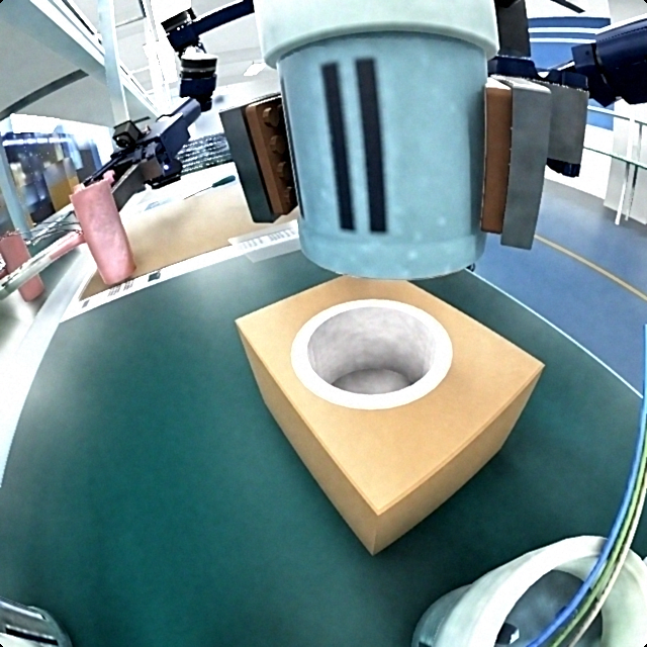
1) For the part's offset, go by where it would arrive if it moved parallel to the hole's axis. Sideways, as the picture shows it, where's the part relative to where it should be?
Too far right
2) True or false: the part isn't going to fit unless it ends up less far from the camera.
False
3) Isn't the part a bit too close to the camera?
Yes
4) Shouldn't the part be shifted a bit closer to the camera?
No
